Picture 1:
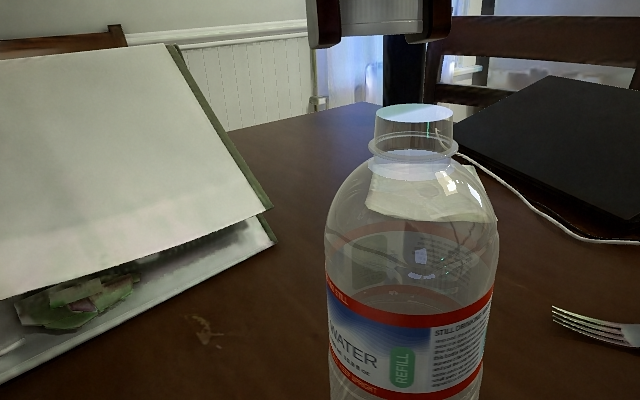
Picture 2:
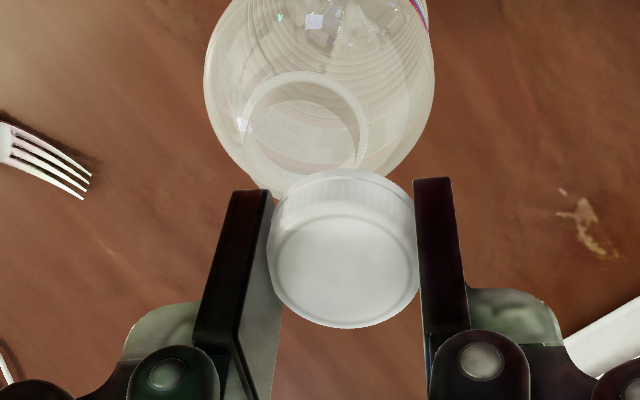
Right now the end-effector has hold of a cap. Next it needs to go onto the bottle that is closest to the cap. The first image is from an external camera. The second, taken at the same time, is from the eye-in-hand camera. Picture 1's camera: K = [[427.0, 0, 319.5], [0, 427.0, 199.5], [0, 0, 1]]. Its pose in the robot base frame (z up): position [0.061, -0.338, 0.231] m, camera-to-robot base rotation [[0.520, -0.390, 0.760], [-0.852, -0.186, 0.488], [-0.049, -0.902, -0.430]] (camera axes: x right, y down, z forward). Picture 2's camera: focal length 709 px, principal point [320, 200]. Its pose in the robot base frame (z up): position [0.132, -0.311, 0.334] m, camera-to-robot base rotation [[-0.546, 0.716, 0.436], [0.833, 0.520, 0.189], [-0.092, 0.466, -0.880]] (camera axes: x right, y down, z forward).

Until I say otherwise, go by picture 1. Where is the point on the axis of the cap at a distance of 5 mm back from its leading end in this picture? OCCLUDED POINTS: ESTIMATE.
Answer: [375, 17]

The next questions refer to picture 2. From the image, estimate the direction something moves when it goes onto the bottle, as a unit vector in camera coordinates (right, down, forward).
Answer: [0.09, -0.47, 0.88]

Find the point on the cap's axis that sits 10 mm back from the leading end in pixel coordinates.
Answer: [343, 266]

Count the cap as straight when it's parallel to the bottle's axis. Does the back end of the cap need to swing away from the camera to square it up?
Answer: No

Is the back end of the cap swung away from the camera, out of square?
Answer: Yes

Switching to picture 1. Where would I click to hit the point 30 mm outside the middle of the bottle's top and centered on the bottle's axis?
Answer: [418, 11]

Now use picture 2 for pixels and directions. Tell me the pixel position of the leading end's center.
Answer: [346, 234]

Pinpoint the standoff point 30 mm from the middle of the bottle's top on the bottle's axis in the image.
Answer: [278, 222]

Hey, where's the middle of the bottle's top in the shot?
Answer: [298, 154]

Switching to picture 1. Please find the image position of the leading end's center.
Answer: [375, 34]

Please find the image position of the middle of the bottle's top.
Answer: [413, 112]

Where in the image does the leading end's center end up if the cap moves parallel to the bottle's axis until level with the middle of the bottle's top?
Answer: [374, 110]

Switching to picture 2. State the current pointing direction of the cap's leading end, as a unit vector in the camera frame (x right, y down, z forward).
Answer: [0.09, -0.53, 0.84]

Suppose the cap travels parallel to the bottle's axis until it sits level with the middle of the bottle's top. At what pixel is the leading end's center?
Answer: [353, 178]

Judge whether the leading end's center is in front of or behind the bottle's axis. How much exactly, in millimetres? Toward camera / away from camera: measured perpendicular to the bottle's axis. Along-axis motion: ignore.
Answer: Behind, 3 mm

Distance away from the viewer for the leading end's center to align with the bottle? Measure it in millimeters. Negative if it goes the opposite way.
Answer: -3

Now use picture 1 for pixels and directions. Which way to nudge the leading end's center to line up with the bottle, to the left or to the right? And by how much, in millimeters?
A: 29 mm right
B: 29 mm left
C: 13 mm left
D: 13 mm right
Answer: D

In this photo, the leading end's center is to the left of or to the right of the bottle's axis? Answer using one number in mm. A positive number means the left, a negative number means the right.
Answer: +13
